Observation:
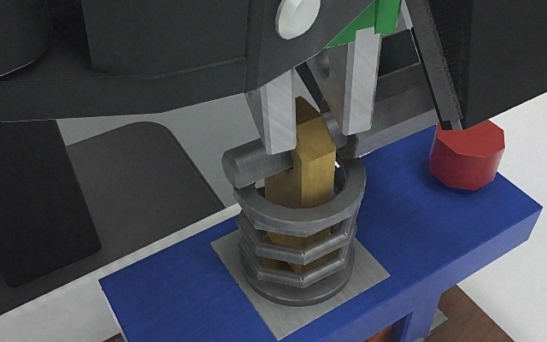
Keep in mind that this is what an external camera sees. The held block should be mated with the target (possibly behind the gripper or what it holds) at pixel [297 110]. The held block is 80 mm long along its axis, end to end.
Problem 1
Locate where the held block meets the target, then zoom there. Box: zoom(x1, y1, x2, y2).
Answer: zoom(210, 10, 410, 210)
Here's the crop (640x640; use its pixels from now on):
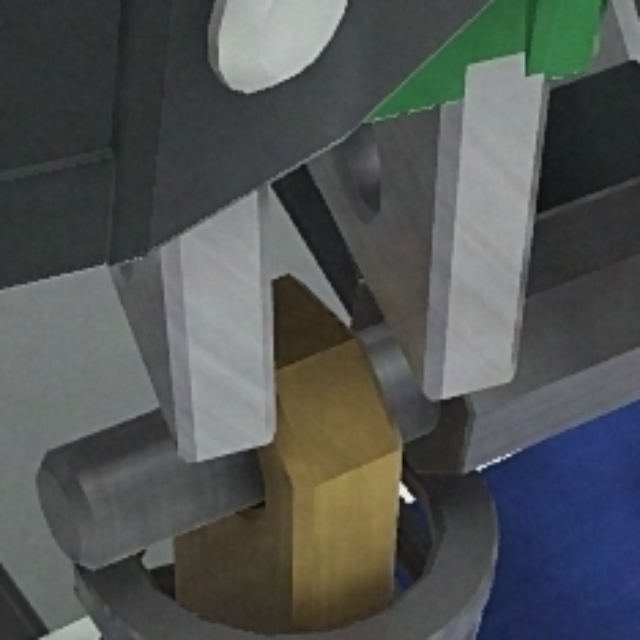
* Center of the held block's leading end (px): [281, 275]
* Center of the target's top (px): [277, 319]
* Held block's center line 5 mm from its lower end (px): [280, 211]
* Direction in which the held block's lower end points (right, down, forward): [0.05, 0.63, 0.78]

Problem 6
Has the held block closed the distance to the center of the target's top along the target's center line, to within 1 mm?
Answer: No
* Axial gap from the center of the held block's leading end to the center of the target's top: 4.9 mm
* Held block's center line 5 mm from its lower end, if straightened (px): [283, 205]
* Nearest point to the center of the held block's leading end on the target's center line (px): [279, 255]
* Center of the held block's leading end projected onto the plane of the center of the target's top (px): [280, 340]

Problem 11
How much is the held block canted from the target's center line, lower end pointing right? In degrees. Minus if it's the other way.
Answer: 2

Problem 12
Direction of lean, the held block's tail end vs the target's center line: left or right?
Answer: Left

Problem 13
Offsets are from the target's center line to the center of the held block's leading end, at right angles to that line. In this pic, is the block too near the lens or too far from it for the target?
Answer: Too near

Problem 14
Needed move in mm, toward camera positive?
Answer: -2.0 mm

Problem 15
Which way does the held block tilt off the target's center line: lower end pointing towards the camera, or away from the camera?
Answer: Away
